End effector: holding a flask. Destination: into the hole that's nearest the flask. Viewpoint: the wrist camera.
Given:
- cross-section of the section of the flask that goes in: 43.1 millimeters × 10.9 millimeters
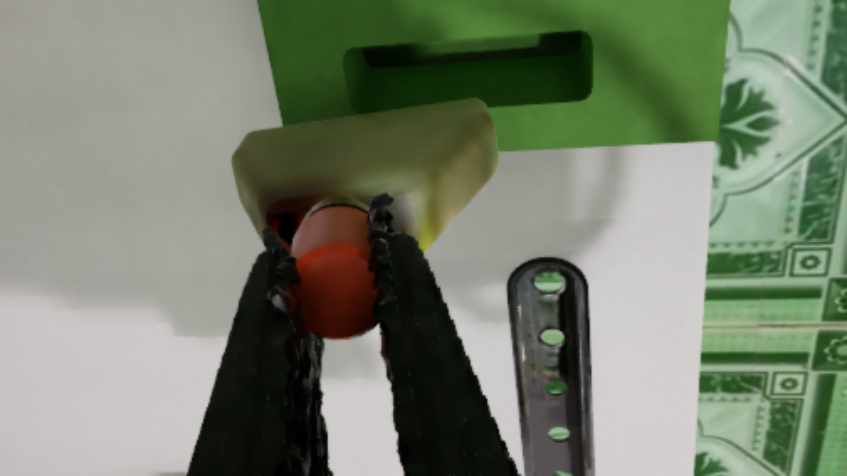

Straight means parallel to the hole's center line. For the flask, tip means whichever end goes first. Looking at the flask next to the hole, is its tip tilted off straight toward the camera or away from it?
Its tip is tilted off away from the camera.
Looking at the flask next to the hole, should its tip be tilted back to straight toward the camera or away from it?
Its tip should be tilted back toward the camera.
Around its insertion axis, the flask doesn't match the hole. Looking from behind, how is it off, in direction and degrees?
Counter-clockwise by 4°
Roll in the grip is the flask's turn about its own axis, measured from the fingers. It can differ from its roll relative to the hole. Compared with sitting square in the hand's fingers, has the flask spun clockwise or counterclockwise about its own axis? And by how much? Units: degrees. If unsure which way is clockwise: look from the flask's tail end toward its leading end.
2° counterclockwise
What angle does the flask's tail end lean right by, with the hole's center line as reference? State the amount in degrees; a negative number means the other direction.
+1
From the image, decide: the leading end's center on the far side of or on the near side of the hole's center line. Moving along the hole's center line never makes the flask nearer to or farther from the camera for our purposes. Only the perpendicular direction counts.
Far side
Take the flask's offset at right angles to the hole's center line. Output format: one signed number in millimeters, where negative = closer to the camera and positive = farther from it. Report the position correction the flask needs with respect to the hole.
-7
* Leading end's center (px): [367, 141]
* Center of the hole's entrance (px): [465, 74]
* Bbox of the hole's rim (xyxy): [340, 29, 593, 115]
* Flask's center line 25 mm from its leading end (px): [353, 188]
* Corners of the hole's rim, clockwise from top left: [340, 48], [593, 29], [592, 101], [350, 115]
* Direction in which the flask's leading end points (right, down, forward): [0.10, -0.32, 0.94]
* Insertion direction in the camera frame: [0.15, -0.52, 0.84]
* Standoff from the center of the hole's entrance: 20 mm
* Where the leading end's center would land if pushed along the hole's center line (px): [380, 91]
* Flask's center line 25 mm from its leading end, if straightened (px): [344, 222]
